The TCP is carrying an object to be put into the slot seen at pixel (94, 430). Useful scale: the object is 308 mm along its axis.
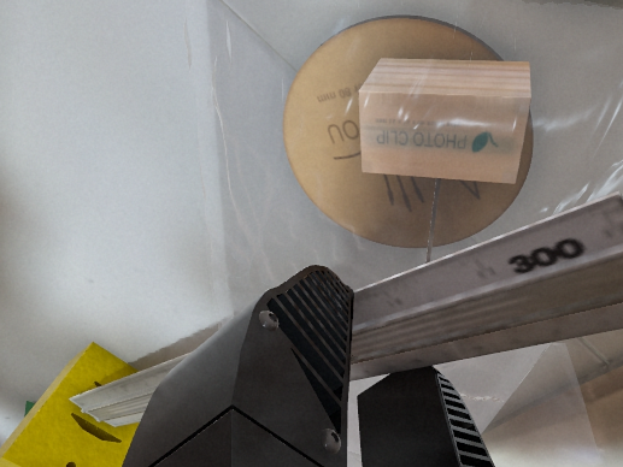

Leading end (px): [91, 414]
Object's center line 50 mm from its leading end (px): [121, 406]
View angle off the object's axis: 16°
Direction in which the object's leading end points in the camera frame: [-0.68, 0.28, 0.68]
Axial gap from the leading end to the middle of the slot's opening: 2.1 mm
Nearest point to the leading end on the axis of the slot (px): [96, 430]
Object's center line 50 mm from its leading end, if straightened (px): [124, 395]
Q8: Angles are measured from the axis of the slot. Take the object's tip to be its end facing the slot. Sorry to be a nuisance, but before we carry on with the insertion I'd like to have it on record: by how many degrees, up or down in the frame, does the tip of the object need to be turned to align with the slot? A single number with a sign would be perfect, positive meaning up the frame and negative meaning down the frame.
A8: -5°
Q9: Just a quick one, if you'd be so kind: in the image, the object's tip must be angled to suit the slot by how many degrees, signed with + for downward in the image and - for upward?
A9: +5°
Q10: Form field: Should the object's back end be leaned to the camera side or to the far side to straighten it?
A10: The back end should be leaned 5° to the far side.
